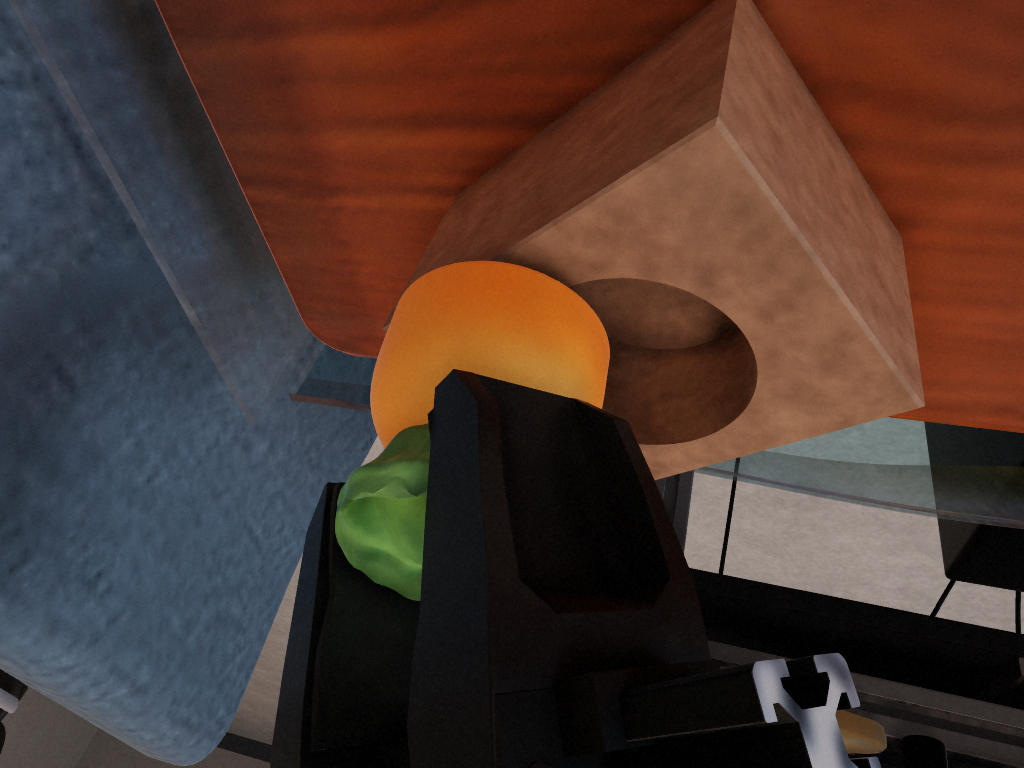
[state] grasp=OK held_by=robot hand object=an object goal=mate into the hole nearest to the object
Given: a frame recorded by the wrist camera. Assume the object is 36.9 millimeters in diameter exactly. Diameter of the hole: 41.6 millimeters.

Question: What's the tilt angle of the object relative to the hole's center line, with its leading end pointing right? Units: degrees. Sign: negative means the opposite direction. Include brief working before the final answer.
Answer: Leading end at [502, 339]
10 mm back along its center line: [490, 383]
If it were straight, that would be at [485, 382]
The difference has a component of 5.4 px right
At about 6.16 px/mm, that's 5.4 / 6.16 = 0.9 mm
Its back end leans asin(0.9 / 10) = 5° that way, so its leading end points left
=> -5

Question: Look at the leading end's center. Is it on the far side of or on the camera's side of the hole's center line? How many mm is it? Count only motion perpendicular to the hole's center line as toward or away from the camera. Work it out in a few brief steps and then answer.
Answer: Leading end at [502, 339], hole at [632, 370]
Gap along the axis ≈ 4.9 mm
Pushed straight in, it lands at [509, 320]
Its miss has a component of 13.2 px towards the camera
Scale that way ≈ 3.93 px/mm
Offset = 13.2 / 3.93 = 3.4 mm
=> 3.4 mm to the camera's side
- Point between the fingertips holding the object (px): [439, 445]
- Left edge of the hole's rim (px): [519, 337]
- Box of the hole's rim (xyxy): [518, 278, 757, 444]
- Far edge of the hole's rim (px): [604, 437]
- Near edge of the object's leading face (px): [517, 258]
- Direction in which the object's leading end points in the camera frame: [0.18, -0.75, 0.64]
